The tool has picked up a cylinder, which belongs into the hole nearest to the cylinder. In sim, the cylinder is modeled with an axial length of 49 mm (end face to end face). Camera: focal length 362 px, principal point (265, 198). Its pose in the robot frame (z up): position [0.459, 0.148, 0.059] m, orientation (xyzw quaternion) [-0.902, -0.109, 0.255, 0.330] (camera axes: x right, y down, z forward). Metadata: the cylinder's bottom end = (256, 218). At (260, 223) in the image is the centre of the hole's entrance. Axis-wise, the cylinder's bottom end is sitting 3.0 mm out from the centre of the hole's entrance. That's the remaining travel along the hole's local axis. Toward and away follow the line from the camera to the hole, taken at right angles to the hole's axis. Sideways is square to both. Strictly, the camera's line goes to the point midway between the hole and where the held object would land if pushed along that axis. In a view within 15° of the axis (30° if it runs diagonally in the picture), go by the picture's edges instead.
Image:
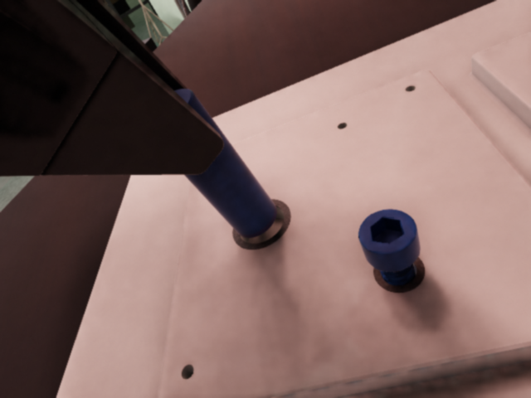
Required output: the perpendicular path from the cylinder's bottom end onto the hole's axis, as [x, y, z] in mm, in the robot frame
[0.2, 0.4, 0.0]
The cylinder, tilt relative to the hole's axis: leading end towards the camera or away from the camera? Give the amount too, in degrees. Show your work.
If it were straight, the cylinder would be seen about 47° from end-on
It's seen about 47° from end-on
Its top leans 47 - 47 = 0°
So: 0°
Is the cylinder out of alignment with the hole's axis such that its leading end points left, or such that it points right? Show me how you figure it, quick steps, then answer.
Leading end at (256, 218)
20 mm back along its center line: (226, 181)
If it were straight, that would be at (230, 178)
The difference has a component of 5.0 px left
At about 3.28 px/mm, that's 5.0 / 3.28 = 1.5 mm
Its top leans asin(1.5 / 20) = 4° that way, so its leading end points right
So: Right
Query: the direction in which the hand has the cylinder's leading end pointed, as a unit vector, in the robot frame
[0.04, 0.07, -1.00]
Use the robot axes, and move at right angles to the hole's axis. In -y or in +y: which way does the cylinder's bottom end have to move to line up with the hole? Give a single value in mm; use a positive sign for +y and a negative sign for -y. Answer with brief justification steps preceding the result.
Move right ≈ 0.5 mm, along [0.67, 0.75, 0.00]
Move away from the camera ≈ 0.1 mm, along [-0.75, 0.67, 0.00]
y: 0.5 × 0.75 + 0.1 × 0.67 = 0.4 mm
So: 0.4
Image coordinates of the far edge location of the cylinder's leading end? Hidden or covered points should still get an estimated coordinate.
(248, 205)
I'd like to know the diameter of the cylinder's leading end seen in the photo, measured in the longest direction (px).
47 px
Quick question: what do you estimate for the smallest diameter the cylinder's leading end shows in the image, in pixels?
32 px
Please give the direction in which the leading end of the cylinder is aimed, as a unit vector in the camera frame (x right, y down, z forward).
[0.45, 0.60, 0.66]
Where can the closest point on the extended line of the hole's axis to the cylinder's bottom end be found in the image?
(257, 217)
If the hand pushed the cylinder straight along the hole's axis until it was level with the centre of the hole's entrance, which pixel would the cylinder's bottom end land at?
(260, 224)
